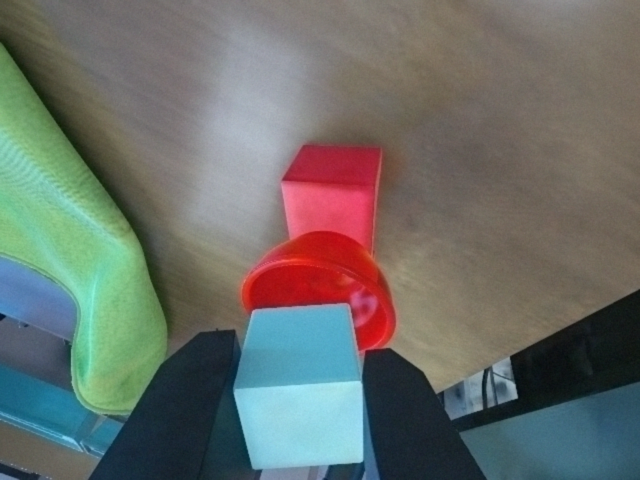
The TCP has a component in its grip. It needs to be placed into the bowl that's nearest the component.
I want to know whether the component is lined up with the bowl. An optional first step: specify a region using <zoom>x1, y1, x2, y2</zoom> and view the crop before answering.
<zoom>130, 120, 460, 450</zoom>
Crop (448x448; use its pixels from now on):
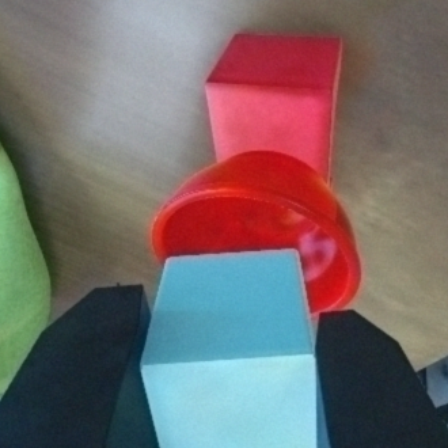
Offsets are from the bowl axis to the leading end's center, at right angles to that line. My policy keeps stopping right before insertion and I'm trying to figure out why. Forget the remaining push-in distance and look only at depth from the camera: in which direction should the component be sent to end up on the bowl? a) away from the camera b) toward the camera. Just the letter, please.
a
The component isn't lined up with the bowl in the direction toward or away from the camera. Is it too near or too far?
Too near
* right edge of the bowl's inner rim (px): (344, 294)
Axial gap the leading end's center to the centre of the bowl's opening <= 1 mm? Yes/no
no
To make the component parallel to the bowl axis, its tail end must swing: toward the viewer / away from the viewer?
away
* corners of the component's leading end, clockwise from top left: (166, 254), (297, 245), (300, 344), (184, 352)
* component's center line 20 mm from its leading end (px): (235, 400)
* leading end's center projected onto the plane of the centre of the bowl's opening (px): (254, 244)
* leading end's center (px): (237, 302)
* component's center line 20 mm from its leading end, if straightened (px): (204, 416)
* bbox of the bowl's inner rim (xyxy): [160, 198, 349, 319]
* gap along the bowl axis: 13.8 mm
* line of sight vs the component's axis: 42.5°
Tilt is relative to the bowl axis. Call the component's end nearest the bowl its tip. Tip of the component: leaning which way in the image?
Left
